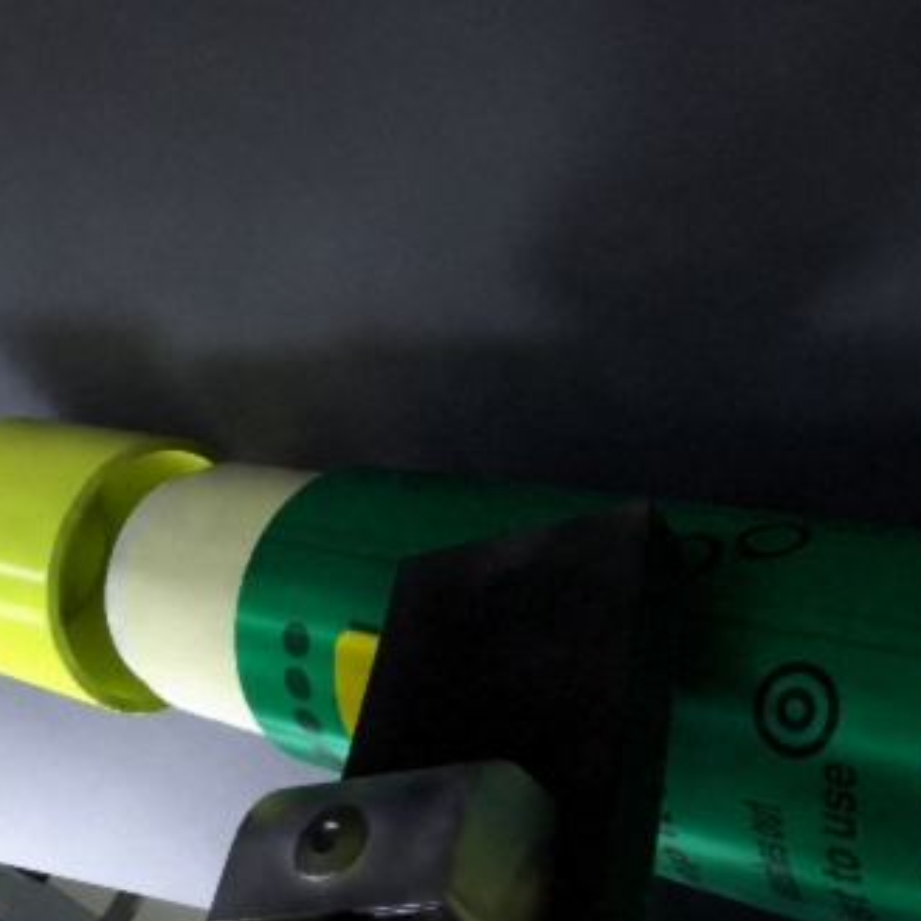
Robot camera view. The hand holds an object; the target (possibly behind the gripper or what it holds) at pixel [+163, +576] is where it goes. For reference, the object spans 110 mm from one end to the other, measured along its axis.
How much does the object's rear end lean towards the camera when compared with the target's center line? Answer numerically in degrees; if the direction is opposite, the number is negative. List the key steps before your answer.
If it were straight, the object would be seen about 43° from end-on
It's seen about 38° from end-on
Its rear end leans 43 - 38 = 5° towards the camera, so its leading end points away from the camera
=> +5
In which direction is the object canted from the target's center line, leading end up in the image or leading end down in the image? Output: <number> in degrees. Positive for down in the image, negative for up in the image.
0
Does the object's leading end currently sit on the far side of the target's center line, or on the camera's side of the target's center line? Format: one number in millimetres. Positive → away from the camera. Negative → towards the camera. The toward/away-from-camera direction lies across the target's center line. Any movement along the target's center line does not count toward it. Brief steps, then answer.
Leading end at (198, 582), target at (163, 576)
Gap along the axis ≈ 3.9 mm
Pushed straight in, it lands at (175, 576)
Its miss has a component of 11.7 px away from the camera
Scale that way ≈ 6.88 px/mm
Offset = 11.7 / 6.88 = 1.7 mm
=> +1.7
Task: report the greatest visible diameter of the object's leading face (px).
228
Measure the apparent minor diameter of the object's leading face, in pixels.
180
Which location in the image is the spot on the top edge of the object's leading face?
(224, 471)
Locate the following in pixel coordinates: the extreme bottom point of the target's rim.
(132, 700)
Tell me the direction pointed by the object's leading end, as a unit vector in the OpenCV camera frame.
[-0.73, -0.08, 0.68]
